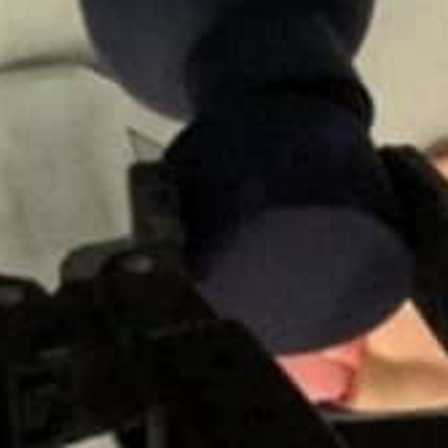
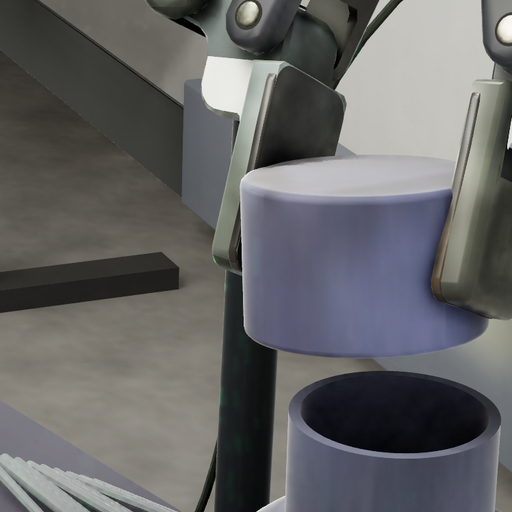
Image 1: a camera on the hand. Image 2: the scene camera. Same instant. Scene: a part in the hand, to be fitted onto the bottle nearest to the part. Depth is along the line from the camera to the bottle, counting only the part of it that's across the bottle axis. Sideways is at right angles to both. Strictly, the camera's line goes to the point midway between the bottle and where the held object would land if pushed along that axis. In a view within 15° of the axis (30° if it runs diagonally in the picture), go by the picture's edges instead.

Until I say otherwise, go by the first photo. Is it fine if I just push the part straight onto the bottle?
Not yet. Tilt the part's rear end 5 degrees right and 7 degrees away from the camera, pivoting on its leading end. Move the part 7 mm right and 7 mm away from the camera. Then push it straight on.
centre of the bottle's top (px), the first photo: (289, 135)
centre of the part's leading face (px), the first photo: (264, 172)
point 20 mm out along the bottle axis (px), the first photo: (323, 212)
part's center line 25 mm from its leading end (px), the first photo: (291, 278)
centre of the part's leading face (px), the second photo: (366, 329)
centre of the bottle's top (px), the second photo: (394, 412)
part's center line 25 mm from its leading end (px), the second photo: (364, 187)
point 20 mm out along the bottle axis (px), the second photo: (400, 304)
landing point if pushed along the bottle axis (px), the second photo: (363, 391)
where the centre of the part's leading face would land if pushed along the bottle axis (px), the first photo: (246, 128)

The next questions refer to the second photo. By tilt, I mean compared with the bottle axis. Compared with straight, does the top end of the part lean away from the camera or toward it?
away
